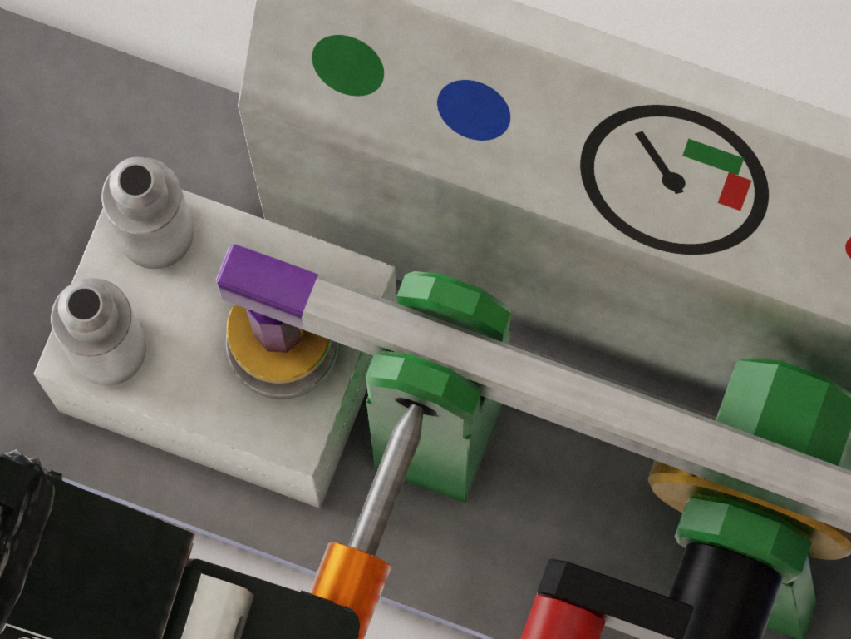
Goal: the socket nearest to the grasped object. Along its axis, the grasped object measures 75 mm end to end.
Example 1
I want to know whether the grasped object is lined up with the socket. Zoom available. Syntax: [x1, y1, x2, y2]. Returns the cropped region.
[300, 370, 500, 570]
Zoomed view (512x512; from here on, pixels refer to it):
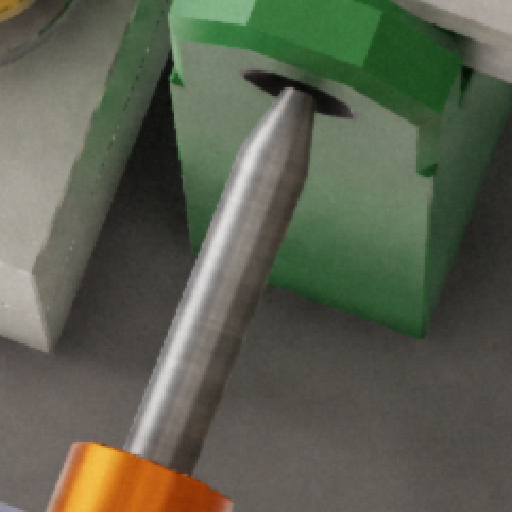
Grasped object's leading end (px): (300, 93)
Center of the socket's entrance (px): (298, 93)
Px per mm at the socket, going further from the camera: 2.3
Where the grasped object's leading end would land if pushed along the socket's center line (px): (305, 80)
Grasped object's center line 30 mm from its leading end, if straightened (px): (167, 434)
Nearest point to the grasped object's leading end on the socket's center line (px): (293, 106)
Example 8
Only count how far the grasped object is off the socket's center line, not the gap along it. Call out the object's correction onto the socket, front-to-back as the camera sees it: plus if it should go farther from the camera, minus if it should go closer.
+6 mm
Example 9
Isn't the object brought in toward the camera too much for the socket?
Yes
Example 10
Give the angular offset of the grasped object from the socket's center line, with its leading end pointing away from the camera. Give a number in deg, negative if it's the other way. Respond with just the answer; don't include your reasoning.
-1
